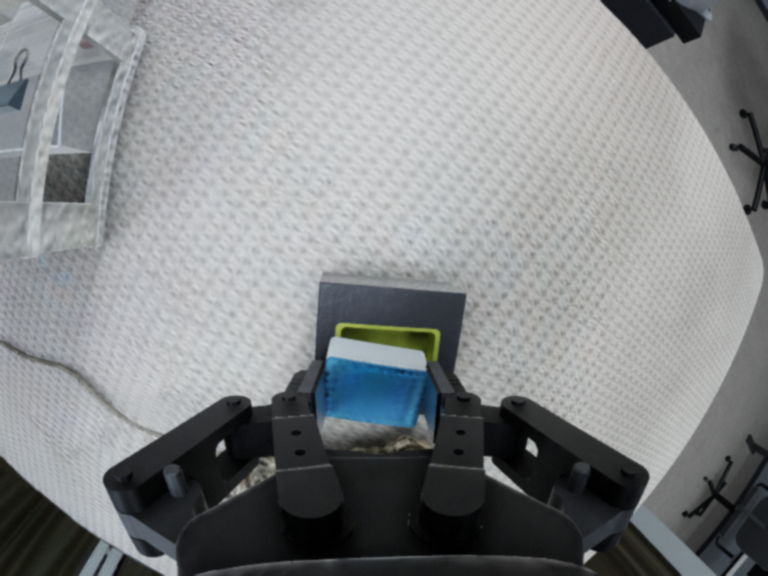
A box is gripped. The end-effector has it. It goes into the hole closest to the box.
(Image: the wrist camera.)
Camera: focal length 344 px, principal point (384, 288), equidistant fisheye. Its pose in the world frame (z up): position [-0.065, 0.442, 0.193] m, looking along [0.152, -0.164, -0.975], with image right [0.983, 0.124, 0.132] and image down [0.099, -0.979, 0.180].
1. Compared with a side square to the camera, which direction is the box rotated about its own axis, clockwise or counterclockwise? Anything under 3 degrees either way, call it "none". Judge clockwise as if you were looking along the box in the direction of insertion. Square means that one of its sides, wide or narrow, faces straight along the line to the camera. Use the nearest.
clockwise

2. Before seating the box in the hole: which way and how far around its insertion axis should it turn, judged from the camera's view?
counterclockwise 5°

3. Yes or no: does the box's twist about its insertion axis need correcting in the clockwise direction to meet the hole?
No
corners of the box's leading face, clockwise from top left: (331, 334), (427, 350), (410, 402), (323, 389)
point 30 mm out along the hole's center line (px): (396, 390)

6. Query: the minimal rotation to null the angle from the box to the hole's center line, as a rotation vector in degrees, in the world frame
[-11, 4, 0]
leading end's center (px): (373, 371)
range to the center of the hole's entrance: 17.4 cm
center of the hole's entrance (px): (386, 363)

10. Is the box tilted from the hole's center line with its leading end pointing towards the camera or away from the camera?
towards

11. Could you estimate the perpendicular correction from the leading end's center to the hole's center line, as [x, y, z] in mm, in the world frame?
[7.4, 1.6, 0.0]
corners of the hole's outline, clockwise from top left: (341, 326), (437, 332), (427, 395), (337, 392)
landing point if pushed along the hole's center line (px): (371, 365)

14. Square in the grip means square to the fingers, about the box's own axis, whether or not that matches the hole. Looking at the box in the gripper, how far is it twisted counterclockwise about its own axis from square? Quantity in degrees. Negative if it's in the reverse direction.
-10
